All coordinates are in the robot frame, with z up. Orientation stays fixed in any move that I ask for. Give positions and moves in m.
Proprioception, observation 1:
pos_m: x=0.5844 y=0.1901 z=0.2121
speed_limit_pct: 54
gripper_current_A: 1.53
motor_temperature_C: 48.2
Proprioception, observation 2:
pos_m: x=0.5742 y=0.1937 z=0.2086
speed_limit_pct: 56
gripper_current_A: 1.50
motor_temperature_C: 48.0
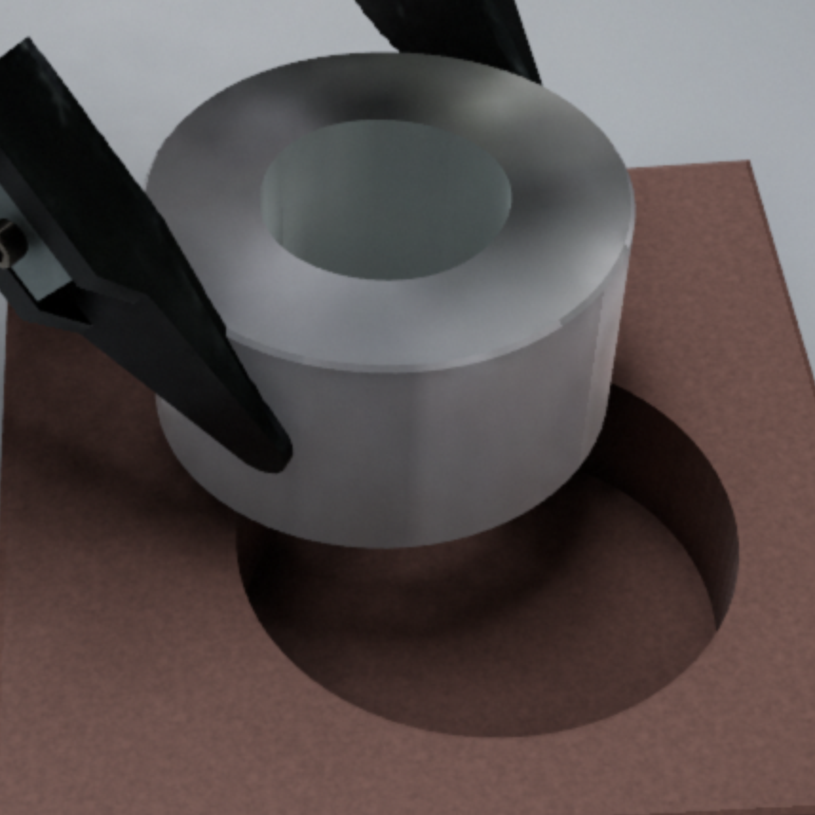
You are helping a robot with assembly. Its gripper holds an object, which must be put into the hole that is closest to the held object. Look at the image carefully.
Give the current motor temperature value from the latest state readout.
48.0 C
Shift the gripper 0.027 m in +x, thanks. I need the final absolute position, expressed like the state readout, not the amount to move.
x=0.6012 y=0.1937 z=0.2086
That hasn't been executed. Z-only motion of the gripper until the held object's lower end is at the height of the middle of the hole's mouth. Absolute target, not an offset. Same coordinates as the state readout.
x=0.5742 y=0.1937 z=0.2077
